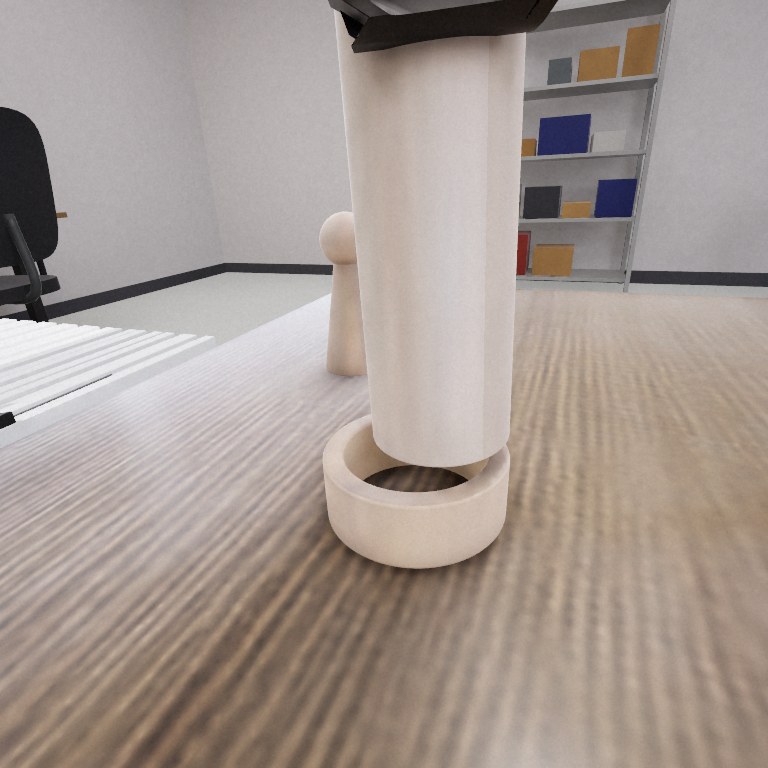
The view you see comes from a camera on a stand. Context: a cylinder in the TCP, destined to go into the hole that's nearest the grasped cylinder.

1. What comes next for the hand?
Swing the cylinder's upper end 2.0 degrees right, pivoting on its lower end. Move the cylinder 5.5 mm left and 1.0 mm closer to the camera. Then guide it straight in.

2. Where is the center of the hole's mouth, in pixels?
(414, 447)

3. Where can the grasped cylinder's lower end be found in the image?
(440, 430)

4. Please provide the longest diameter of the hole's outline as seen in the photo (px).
145 px

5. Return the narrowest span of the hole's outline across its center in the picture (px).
76 px

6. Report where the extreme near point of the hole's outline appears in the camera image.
(412, 491)

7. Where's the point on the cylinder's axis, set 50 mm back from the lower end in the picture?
(432, 180)

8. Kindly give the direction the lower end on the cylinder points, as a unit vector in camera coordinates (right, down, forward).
[0.07, 0.92, 0.40]

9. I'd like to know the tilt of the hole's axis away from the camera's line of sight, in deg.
59.1 degrees

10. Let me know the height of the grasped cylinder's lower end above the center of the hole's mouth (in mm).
3.7 mm

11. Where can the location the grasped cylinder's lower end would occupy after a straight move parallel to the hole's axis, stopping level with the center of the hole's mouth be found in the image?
(439, 445)
